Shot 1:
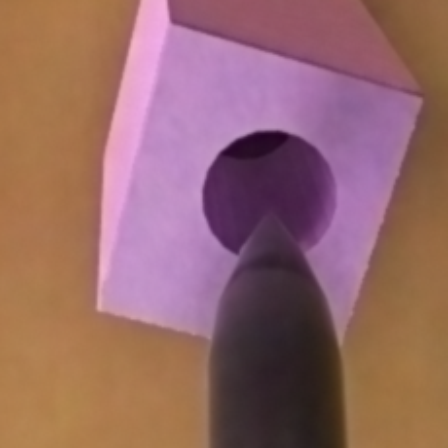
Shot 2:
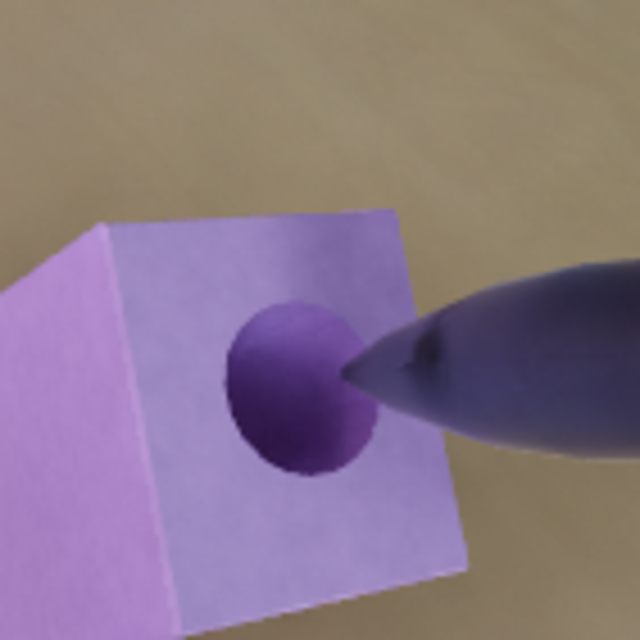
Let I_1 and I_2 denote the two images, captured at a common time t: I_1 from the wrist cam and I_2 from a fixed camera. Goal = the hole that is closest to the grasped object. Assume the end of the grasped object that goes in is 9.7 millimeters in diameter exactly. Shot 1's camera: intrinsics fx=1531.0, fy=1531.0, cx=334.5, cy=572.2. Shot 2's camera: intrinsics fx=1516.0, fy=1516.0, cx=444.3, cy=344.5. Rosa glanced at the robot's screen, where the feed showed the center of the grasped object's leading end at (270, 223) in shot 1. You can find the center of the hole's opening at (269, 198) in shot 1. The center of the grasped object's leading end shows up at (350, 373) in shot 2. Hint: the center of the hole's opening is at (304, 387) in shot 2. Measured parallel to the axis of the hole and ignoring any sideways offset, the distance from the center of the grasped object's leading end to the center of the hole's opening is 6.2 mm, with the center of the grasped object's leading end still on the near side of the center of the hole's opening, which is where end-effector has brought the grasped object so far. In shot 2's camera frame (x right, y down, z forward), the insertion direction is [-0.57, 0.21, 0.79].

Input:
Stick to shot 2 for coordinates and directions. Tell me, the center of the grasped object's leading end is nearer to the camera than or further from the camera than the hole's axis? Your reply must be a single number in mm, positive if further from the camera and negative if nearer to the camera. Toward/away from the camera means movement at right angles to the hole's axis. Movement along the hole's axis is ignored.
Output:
0
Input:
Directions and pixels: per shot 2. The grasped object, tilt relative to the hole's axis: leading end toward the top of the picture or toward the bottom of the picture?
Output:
up
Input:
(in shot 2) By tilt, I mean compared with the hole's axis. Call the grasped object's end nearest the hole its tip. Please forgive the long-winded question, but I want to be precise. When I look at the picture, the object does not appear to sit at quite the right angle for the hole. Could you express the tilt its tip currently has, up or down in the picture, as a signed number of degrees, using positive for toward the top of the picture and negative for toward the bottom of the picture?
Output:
+10°
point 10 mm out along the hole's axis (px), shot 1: (279, 236)
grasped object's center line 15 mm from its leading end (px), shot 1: (273, 318)
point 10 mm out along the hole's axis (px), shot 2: (388, 355)
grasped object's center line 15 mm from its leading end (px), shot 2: (501, 366)
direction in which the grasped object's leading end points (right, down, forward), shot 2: [-0.58, 0.04, 0.81]
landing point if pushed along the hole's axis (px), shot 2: (300, 392)
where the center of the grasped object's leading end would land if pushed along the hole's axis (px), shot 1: (264, 200)
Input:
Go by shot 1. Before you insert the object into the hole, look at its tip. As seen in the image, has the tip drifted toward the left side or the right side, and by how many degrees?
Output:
The right side, 6 degrees
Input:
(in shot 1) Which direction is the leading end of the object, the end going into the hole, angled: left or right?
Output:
right
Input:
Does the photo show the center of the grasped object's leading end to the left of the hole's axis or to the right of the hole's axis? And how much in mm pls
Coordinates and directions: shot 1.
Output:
0 mm
